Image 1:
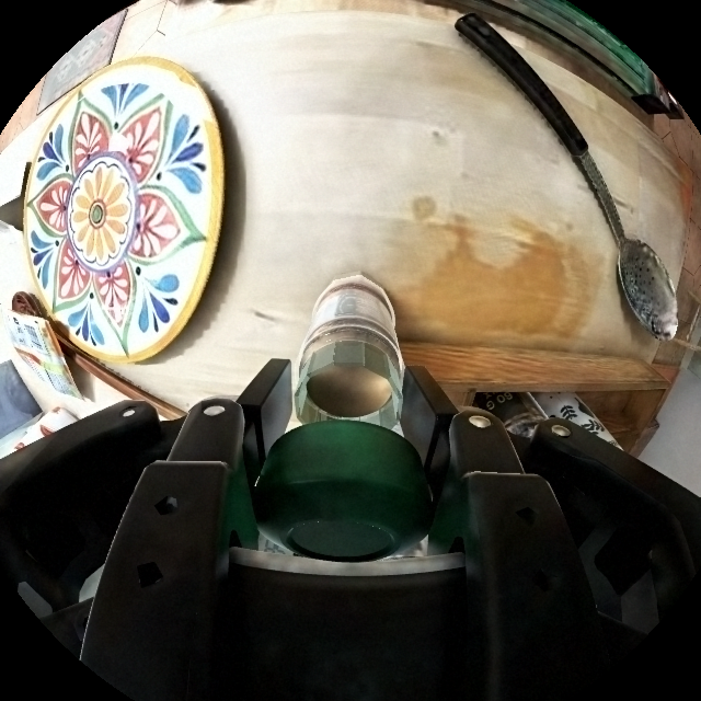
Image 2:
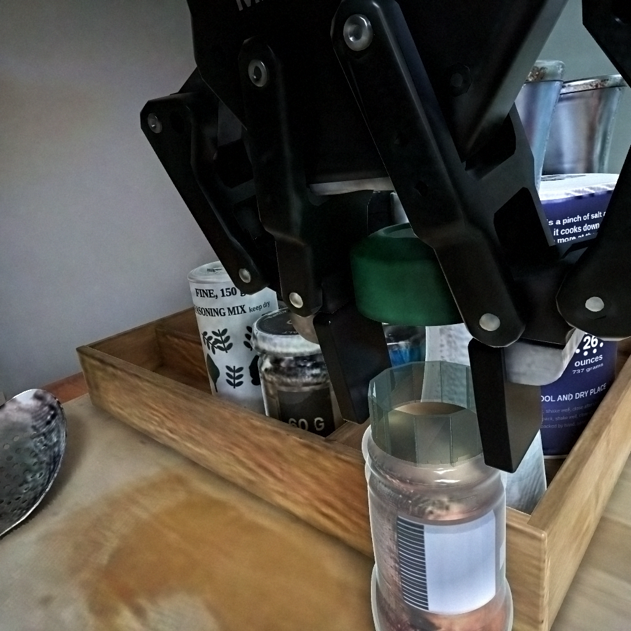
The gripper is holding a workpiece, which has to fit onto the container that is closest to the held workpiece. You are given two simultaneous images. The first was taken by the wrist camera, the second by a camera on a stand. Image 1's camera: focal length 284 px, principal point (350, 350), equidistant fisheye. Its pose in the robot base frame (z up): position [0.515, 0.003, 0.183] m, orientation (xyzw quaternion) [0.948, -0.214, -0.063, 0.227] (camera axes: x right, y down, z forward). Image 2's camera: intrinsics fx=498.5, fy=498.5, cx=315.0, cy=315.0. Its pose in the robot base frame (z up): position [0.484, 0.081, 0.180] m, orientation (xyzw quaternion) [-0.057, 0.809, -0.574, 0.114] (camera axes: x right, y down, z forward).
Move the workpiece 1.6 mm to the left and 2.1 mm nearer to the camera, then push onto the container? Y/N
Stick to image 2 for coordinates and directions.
Yes. It's already straight, so go ahead.
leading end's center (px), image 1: (343, 475)
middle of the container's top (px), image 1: (348, 409)
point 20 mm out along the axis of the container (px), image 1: (346, 456)
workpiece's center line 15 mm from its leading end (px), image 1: (341, 527)
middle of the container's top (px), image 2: (428, 386)
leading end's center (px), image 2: (430, 300)
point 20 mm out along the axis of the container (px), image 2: (425, 318)
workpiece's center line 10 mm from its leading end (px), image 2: (429, 264)
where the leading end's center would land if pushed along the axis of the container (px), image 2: (434, 382)
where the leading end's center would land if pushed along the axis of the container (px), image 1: (346, 415)
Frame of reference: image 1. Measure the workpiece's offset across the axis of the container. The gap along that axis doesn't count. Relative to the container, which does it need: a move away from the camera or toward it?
toward
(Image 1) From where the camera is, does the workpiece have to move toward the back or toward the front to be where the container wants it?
front
